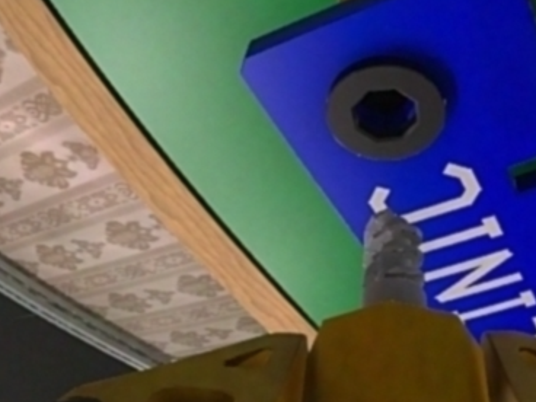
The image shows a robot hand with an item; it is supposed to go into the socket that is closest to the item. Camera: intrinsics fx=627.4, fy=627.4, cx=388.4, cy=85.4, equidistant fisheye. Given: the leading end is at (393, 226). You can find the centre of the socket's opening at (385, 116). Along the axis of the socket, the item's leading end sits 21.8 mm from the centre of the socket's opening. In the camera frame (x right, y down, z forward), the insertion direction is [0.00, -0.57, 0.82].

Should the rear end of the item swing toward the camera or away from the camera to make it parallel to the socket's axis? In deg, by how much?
away, 5.3°

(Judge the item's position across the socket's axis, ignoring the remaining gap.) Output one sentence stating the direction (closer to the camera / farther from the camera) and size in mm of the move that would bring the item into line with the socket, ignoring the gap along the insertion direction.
Move it 8.2 mm closer to the camera.

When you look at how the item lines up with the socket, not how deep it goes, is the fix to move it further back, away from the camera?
No
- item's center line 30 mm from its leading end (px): (394, 362)
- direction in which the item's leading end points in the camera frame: [0.00, -0.50, 0.87]
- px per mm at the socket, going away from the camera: 4.0
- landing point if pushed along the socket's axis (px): (392, 147)
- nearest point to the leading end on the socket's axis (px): (385, 194)
